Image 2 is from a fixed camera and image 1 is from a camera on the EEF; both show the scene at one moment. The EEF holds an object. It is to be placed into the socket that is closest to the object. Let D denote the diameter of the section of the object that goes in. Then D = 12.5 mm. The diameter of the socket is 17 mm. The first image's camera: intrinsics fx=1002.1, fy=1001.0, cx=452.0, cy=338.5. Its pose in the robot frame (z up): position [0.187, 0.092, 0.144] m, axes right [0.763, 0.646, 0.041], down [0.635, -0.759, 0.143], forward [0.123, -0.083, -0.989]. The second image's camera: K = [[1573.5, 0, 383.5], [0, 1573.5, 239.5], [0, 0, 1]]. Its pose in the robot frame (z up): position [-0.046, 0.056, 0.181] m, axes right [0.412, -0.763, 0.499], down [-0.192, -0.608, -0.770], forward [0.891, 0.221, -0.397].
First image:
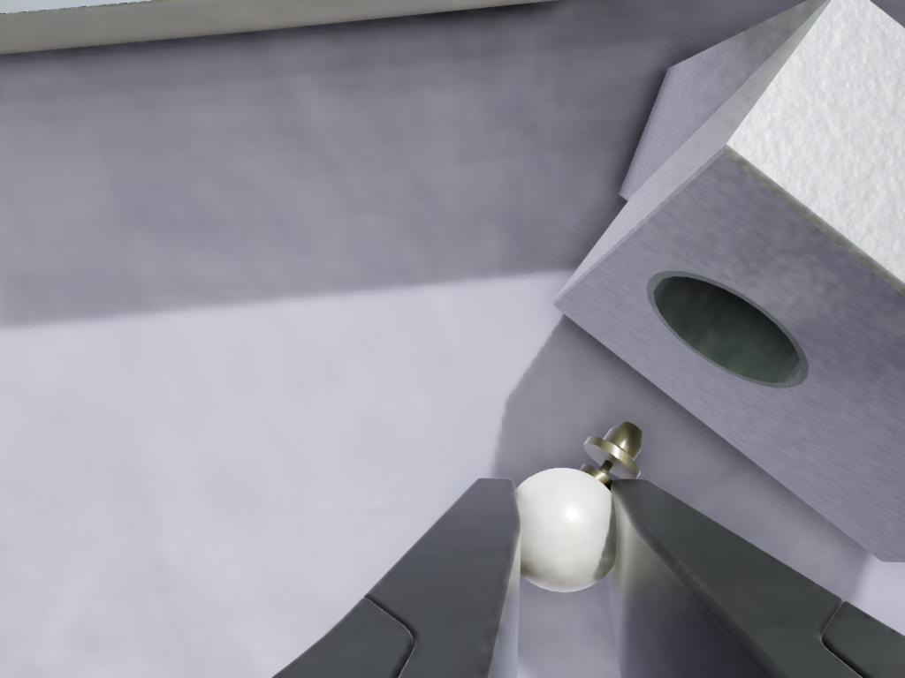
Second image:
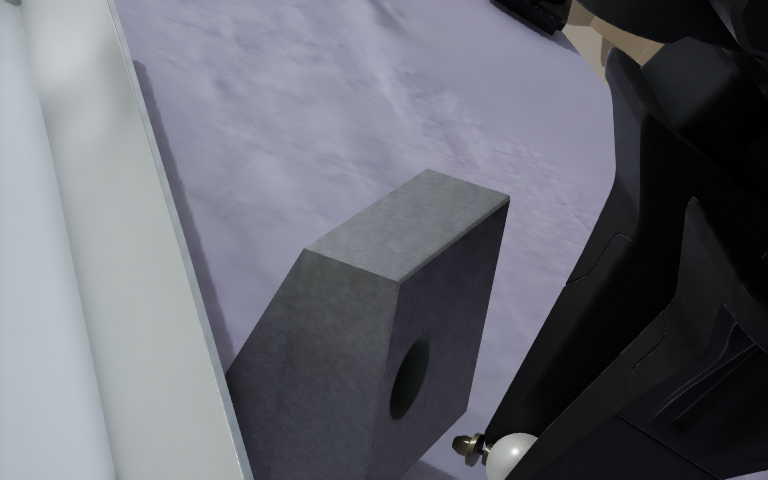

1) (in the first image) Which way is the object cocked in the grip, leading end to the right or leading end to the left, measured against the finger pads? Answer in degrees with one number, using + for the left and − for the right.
-36
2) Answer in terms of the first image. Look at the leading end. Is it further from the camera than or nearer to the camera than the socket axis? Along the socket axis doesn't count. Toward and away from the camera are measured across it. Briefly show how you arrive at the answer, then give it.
The first image: leading end at (634, 426), socket at (724, 331)
The second image: leading end at (453, 441), socket at (409, 378)
Let g be the gap along the axis, d the offset away from the first image's camera, and s the offset to the right in the first image
s ≈ -2.0 mm
In the first image it looks 14.1 mm out along the axis: 0.91 g + 0.41 d = 14.1
In the second image it looks 8.3 mm across the axis (down is positive): 0.74 d - 0.68 s = 8.3
Solving: g = 11.3 mm, d = 9.4 mm
Answer: further
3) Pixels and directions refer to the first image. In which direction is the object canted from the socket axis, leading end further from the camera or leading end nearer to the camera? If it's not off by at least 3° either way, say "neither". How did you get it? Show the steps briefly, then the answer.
If it were straight, the object would be seen about 73° from end-on
It's seen about 72° from end-on
Its tail end leans 73 - 72 = 1° nearer to the camera, so its leading end points further from the camera
Answer: neither
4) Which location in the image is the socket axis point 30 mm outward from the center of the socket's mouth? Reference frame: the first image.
(561, 568)
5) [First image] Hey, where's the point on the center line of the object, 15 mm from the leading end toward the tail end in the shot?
(557, 536)
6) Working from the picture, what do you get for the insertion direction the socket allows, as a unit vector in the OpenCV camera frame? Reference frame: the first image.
[0.59, -0.76, 0.26]
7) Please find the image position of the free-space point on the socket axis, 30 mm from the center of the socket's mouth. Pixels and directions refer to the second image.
(554, 433)
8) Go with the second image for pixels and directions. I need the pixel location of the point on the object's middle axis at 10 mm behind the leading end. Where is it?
(501, 459)
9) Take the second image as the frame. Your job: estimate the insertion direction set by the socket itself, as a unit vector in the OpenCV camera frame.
[-0.89, -0.31, 0.34]
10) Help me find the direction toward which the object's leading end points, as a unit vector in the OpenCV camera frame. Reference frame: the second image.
[-0.89, -0.30, 0.35]
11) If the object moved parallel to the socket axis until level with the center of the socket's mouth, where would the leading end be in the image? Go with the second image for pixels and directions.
(402, 421)
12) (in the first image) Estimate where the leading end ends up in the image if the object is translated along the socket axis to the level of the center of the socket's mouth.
(688, 349)
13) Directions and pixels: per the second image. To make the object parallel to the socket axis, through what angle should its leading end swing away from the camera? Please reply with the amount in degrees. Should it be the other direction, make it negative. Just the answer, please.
-1
